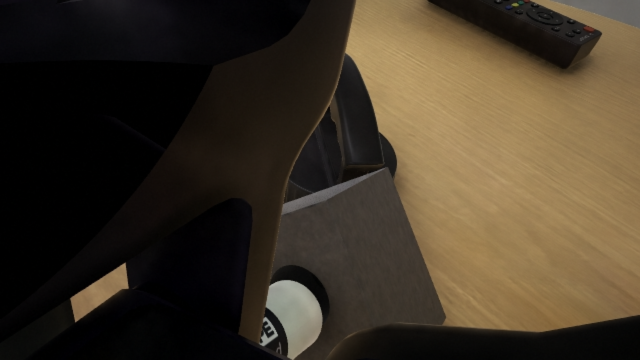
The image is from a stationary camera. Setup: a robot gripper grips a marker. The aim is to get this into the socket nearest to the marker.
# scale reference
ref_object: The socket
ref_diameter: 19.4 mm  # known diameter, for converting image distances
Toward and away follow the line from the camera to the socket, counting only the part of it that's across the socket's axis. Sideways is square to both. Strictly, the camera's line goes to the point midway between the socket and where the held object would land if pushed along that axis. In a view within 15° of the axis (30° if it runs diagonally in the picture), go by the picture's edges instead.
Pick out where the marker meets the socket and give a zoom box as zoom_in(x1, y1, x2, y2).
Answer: zoom_in(230, 210, 370, 350)
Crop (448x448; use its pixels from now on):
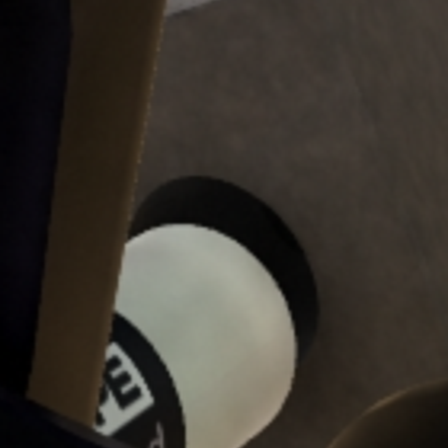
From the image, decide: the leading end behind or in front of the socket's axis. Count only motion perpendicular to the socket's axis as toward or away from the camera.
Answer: In front
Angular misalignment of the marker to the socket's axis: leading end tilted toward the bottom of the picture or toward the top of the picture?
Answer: Down
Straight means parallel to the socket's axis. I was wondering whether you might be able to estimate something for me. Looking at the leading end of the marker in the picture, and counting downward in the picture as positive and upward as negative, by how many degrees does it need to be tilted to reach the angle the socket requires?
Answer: -3.5°
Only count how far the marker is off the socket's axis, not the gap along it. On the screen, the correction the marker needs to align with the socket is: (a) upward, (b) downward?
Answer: (a) upward
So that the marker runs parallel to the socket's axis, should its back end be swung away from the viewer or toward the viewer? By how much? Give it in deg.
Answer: Away, 9.6 deg
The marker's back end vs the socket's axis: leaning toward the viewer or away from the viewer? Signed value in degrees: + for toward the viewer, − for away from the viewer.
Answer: 9.6
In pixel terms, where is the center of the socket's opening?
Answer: (219, 282)
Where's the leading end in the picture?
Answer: (196, 333)
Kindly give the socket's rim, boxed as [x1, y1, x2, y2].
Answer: [127, 176, 318, 386]
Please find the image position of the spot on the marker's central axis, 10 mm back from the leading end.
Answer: (133, 377)
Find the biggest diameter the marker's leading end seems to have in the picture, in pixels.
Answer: 229 px
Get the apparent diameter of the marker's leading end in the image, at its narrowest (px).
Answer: 186 px
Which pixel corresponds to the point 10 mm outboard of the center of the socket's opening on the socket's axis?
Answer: (153, 336)
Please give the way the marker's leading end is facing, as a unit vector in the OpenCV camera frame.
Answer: [0.42, -0.07, 0.90]
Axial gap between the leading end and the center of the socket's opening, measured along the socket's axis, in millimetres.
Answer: 7 mm
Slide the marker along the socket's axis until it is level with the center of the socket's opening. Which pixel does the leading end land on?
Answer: (240, 295)
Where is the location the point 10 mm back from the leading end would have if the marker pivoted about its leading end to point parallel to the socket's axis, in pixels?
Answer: (125, 394)
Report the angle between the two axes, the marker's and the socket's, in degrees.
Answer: 10.2 deg
